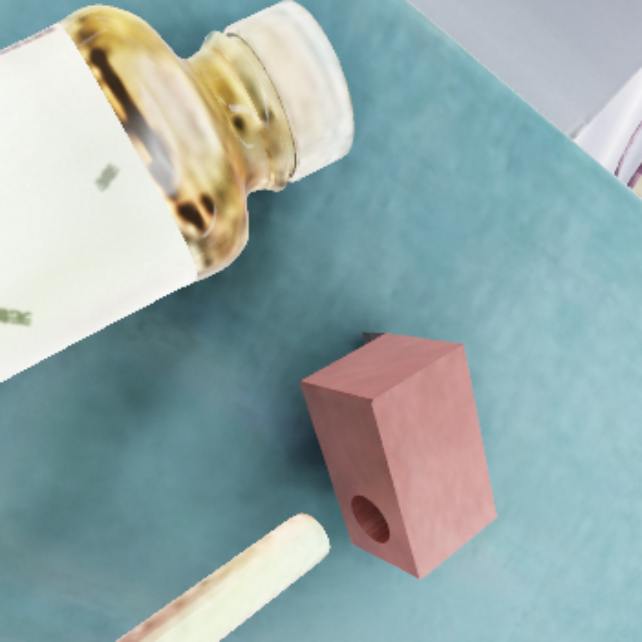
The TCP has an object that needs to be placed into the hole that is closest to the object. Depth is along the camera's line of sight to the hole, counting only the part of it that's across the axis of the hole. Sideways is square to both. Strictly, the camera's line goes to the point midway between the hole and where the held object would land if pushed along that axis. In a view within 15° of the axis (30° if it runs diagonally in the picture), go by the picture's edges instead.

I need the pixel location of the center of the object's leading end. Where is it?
[315, 532]

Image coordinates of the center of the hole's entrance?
[370, 519]

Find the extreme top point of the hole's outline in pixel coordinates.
[353, 496]

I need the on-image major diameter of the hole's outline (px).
57

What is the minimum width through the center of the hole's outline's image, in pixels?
25

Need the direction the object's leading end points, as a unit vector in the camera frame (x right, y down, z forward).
[0.68, -0.47, 0.56]

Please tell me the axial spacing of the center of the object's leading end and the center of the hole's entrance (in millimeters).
17

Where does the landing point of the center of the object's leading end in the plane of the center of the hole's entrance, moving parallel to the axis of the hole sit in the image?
[357, 502]

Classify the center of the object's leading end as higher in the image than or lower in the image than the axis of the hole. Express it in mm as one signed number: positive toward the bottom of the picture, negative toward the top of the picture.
-7

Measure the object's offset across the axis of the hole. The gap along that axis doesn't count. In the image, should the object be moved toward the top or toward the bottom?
Bottom

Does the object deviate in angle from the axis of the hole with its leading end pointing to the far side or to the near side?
far side

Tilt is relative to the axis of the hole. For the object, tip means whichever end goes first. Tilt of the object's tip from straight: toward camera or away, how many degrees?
Away, 6°

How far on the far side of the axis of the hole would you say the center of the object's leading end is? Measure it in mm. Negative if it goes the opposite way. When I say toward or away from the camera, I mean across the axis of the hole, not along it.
0
